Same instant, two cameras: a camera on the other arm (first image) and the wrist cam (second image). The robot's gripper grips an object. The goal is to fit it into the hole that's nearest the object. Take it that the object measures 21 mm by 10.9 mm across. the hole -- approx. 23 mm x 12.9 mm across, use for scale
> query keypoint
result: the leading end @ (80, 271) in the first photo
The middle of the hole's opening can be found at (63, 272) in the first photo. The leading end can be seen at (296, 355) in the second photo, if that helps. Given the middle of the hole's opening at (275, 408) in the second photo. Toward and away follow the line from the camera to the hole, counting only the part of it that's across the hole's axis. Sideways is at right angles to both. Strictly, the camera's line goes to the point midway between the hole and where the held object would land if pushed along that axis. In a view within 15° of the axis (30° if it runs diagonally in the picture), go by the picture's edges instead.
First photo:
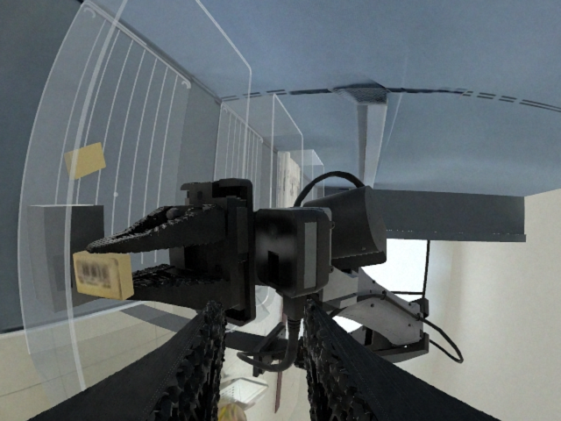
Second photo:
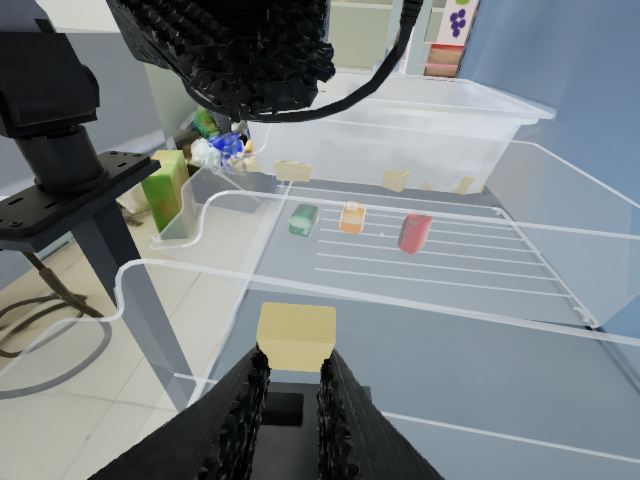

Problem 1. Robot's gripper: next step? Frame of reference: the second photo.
Swing the object's back end 15 deg away from the camera, pivoting on its leading end. Shift the object 9 mm left and 3 mm toward the camera. Then guide it straight in.
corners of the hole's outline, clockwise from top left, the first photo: (52, 256), (69, 253), (73, 287), (57, 292)
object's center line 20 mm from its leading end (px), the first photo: (108, 275)
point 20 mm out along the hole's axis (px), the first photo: (77, 279)
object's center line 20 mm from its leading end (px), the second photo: (296, 336)
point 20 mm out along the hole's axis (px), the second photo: (273, 384)
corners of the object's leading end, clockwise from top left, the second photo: (269, 338), (325, 341), (324, 373), (264, 369)
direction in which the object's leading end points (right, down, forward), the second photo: [-0.07, 0.61, 0.79]
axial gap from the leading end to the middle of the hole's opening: 34 mm
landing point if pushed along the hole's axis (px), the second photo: (296, 397)
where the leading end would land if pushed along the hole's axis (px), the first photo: (55, 260)

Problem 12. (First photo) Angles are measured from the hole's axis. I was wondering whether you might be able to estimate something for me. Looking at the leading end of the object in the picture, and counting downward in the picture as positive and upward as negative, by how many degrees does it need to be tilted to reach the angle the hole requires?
-9°

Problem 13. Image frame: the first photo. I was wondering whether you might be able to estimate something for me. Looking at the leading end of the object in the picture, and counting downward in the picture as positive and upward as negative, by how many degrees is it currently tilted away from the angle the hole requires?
+9°

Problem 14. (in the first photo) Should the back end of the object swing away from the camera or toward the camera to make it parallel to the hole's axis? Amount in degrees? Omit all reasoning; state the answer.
13 deg toward

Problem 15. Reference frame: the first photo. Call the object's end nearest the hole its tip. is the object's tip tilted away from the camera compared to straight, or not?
no
